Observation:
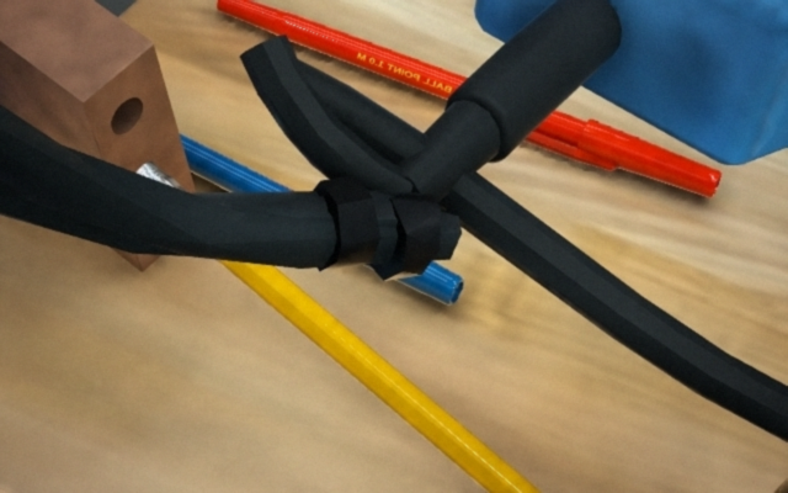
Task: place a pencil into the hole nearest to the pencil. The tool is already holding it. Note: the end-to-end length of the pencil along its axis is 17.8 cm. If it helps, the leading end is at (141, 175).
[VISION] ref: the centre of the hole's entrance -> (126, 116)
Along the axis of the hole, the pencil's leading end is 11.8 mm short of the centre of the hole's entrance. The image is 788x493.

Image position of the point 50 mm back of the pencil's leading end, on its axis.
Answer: (308, 317)

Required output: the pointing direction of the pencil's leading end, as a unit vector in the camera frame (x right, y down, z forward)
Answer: [-0.75, -0.62, 0.24]

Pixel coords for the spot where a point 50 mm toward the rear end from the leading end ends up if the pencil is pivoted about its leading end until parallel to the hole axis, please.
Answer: (303, 297)

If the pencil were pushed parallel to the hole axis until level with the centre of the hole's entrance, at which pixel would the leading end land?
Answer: (106, 148)

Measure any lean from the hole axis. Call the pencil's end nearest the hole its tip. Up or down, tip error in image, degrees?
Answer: Up 3°

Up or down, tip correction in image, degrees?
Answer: Down 3°

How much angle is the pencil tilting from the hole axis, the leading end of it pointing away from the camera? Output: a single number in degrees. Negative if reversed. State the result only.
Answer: -11

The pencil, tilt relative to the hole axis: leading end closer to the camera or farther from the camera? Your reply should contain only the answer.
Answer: closer

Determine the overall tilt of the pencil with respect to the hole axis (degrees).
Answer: 12°
